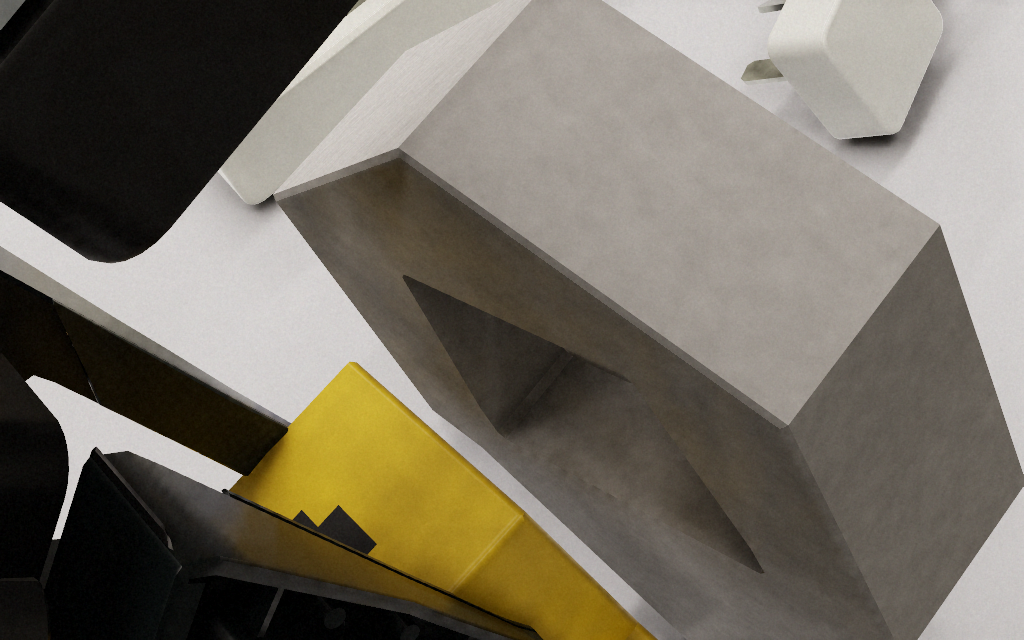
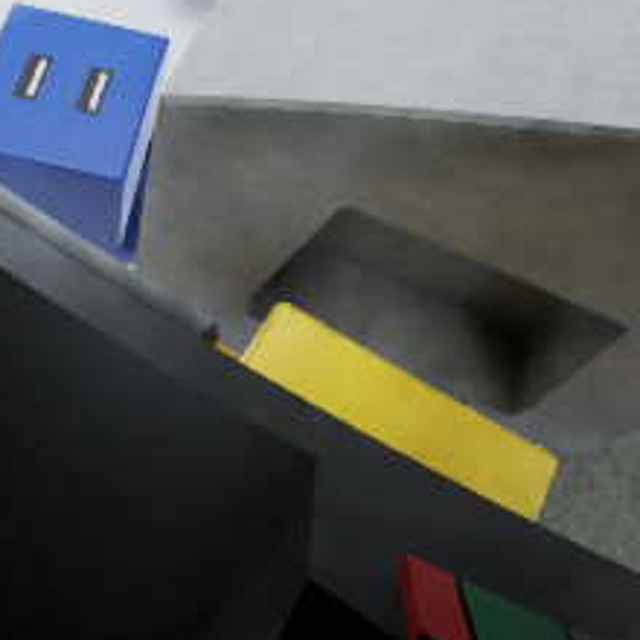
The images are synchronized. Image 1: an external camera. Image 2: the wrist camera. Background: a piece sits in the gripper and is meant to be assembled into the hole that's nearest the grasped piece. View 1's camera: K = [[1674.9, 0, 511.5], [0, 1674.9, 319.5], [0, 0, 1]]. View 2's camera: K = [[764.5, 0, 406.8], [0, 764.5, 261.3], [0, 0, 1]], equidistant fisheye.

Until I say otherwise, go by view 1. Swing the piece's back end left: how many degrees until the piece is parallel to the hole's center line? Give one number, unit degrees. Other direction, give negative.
-3

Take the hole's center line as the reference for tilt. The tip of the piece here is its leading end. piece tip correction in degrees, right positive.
-3

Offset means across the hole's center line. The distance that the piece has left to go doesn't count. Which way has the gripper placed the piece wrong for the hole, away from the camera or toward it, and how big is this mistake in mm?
Away from the camera, 6.4 mm.

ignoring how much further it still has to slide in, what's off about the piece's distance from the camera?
it's too far

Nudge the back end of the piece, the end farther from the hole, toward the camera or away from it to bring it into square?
Toward the camera
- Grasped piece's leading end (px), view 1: (507,501)
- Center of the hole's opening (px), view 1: (569,417)
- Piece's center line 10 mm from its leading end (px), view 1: (459,553)
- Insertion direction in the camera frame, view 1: [0.62, -0.73, 0.29]
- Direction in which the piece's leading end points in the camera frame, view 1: [0.68, -0.73, 0.10]
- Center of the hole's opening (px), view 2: (431,327)
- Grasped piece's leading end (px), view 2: (378,407)
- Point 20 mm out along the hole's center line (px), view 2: (402,444)
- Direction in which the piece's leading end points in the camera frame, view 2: [0.41, -0.79, 0.45]
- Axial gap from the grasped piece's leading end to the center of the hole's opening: 0.0138 m
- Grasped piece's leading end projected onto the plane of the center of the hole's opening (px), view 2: (398,330)
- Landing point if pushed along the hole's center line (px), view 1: (565,429)
